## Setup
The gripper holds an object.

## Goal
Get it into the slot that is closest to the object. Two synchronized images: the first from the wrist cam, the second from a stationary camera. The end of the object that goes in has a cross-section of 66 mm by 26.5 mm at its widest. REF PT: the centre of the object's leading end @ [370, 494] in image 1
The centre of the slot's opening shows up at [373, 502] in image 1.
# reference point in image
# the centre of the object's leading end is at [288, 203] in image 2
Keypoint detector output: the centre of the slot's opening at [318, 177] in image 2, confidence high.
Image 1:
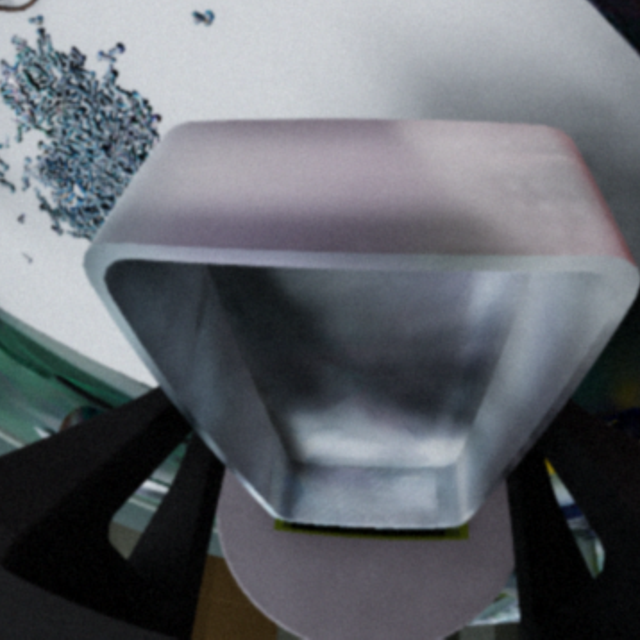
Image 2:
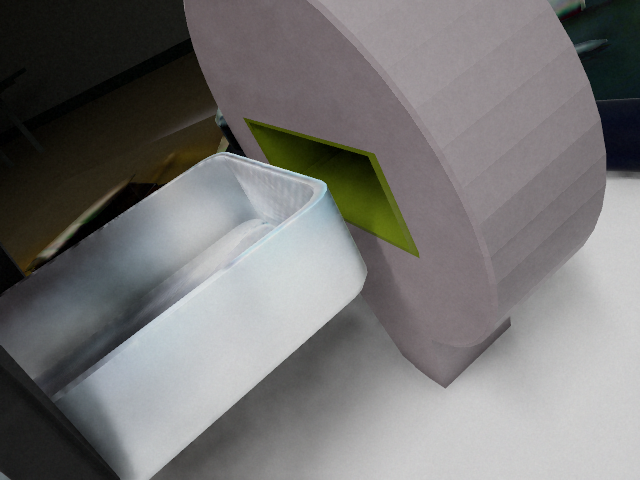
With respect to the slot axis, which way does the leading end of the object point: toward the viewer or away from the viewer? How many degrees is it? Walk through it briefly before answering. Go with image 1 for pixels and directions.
If it were straight, the object would be seen about 17° from end-on
It's seen about 15° from end-on
Its rear end leans 17 - 15 = 2° toward the viewer, so its leading end points away from the viewer
=> Away, 2°
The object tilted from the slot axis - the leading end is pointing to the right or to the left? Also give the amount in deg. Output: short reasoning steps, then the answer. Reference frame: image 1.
Leading end at [370, 494]
50 mm back along its center line: [368, 449]
If it were straight, that would be at [380, 445]
The difference has a component of 10.6 px to the left
At about 3.64 px/mm, that's 10.6 / 3.64 = 2.9 mm
Its rear end leans asin(2.9 / 50) = 3° that way, so its leading end points to the right
=> Right, 3°
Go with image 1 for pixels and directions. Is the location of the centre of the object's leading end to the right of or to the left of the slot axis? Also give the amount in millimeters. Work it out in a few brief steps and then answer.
Leading end at [370, 494], slot at [373, 502]
Gap along the axis ≈ 11.9 mm
Pushed straight in, it lands at [368, 502]
Its miss has a component of 5.0 px to the left
Scale that way ≈ 2.58 px/mm
Offset = 5.0 / 2.58 = 1.9 mm
=> Left, 1.9 mm
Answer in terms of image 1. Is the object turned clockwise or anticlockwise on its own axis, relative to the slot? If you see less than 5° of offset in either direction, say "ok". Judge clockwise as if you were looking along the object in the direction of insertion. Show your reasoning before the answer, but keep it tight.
Across its leading end, its midline runs from [288, 488] to [452, 494]
Matched to the slot, that would run from [288, 488] to [452, 494]
So it's rolled about 0°
=> ok
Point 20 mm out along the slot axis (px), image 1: [377, 488]
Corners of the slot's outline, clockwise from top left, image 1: [291, 463], [457, 472], [460, 536], [282, 527]
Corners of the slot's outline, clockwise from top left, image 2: [248, 122], [368, 156], [411, 250], [288, 190]
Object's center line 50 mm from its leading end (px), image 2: [133, 322]
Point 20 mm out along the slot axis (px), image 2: [262, 219]
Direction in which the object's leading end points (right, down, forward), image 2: [0.74, -0.60, 0.31]
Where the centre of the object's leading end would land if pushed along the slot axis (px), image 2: [321, 178]
